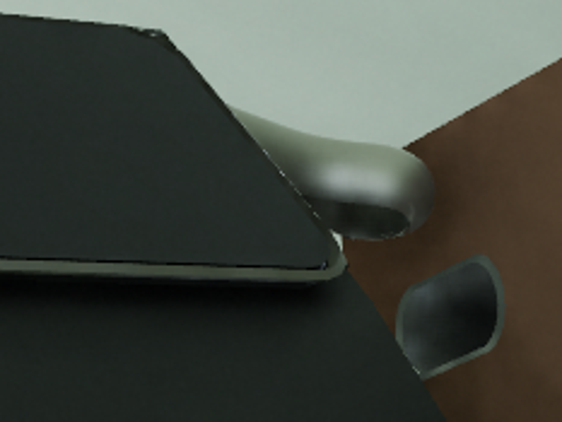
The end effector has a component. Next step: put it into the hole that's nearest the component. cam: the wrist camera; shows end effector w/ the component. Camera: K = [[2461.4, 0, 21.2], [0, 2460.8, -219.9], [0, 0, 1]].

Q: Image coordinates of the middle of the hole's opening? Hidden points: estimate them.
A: (448, 317)

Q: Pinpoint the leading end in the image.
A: (420, 210)

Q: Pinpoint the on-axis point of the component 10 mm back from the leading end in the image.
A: (286, 163)

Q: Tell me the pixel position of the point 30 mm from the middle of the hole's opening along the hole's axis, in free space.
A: (9, 262)

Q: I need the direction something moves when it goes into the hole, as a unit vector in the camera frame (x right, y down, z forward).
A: [0.87, 0.20, 0.45]

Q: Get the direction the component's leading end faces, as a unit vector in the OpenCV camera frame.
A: [0.85, 0.35, 0.40]

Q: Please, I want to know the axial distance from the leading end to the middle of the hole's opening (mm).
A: 2.0 mm

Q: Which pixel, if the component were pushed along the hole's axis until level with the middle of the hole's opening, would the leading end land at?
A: (446, 214)

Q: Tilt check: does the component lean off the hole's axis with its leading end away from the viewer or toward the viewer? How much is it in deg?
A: toward, 0.9 deg

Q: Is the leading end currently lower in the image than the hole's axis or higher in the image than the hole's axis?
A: higher

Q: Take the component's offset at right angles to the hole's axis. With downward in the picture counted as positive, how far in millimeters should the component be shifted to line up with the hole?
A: +6.0 mm

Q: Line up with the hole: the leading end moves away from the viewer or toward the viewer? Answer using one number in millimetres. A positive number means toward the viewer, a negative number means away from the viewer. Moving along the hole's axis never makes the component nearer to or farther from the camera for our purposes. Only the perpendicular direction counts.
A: 1.2

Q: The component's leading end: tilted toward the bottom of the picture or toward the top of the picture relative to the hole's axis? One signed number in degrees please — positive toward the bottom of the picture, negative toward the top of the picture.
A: 9.2

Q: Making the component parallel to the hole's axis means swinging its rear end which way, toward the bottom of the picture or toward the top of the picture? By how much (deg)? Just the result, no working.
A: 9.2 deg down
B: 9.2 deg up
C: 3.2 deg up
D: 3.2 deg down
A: A
